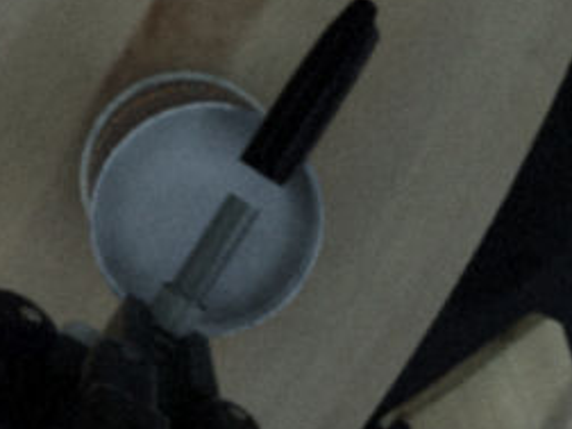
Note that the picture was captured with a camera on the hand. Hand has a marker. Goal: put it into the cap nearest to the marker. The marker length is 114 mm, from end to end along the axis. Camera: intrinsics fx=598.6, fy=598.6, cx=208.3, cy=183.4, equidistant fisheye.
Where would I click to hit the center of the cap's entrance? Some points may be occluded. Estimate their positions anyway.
[260, 173]
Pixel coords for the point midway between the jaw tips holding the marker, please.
[146, 347]
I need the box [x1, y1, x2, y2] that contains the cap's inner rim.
[242, 162, 278, 185]
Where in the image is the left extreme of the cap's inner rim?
[242, 162]
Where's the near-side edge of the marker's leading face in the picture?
[245, 201]
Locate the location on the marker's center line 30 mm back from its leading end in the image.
[177, 306]
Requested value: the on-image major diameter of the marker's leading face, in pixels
37 px
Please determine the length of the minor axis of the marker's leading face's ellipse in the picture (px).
1 px
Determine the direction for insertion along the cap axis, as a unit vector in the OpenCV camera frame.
[0.53, -0.84, -0.05]
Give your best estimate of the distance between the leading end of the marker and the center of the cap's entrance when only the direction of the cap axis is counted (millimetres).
8 mm
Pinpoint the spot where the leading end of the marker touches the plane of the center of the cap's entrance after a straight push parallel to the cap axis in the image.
[262, 175]
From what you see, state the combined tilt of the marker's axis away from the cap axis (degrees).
4.5°
